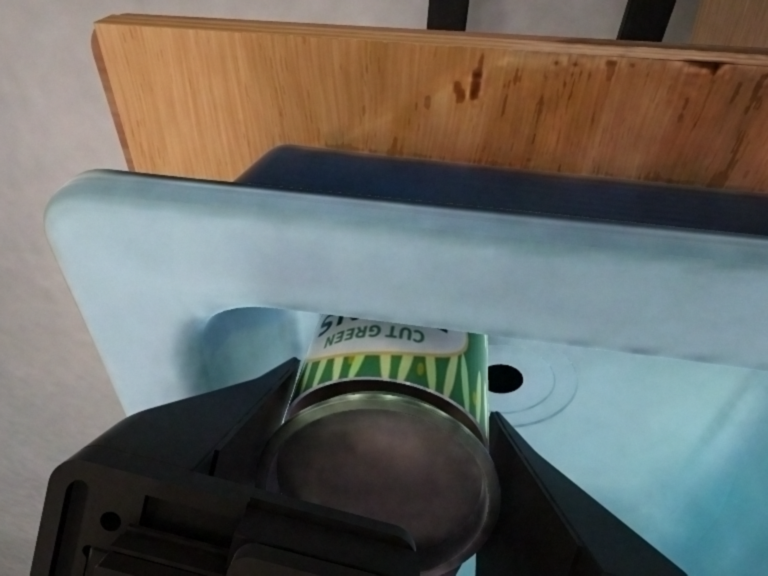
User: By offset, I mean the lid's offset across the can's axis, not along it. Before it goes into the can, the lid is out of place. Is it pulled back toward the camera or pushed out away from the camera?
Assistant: Pulled back
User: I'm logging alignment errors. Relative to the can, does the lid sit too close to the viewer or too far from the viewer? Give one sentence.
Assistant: It sits too close to the viewer.
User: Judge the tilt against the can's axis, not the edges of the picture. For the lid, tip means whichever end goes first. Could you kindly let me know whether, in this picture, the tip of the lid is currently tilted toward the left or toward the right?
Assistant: The tip is tilted toward the left.
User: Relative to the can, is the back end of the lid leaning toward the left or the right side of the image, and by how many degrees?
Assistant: Toward the right side, 2 degrees
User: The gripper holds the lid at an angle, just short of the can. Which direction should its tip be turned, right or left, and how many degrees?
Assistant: Right, 2 degrees
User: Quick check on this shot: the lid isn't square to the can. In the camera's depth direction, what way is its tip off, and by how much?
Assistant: Away from the camera, 16°
